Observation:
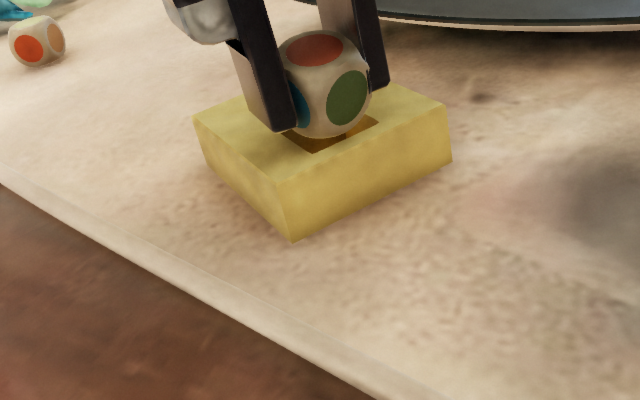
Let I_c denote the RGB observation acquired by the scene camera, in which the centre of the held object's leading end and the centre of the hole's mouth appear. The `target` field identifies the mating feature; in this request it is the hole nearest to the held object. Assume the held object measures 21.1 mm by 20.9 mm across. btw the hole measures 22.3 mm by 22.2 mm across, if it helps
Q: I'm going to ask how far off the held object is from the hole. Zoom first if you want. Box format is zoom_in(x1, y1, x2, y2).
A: zoom_in(260, 10, 470, 220)
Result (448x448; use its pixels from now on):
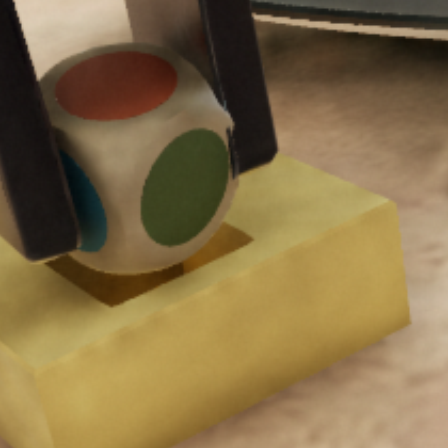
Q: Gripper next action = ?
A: Swing the held object's top 4° to the left and 12° away from the viewer, pivoting on its bottom. Twist it 11° clockwise, as seen from its top. Then guide it straight in.
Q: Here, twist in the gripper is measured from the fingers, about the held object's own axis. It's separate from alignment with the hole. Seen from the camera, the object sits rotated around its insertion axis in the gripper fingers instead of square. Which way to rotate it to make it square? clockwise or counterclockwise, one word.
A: clockwise
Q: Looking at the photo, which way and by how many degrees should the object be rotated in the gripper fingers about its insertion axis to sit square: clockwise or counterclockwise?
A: clockwise, 15°
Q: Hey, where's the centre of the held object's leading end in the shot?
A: (138, 226)
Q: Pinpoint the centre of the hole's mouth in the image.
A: (141, 247)
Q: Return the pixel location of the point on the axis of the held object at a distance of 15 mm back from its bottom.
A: (123, 128)
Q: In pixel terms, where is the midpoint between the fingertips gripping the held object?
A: (124, 192)
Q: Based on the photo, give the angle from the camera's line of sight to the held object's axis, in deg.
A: 53
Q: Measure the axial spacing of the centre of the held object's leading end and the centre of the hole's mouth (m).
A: 0.0031
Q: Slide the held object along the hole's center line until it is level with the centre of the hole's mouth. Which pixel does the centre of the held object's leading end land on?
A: (143, 247)
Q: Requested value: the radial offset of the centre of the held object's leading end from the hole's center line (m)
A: 0.0002
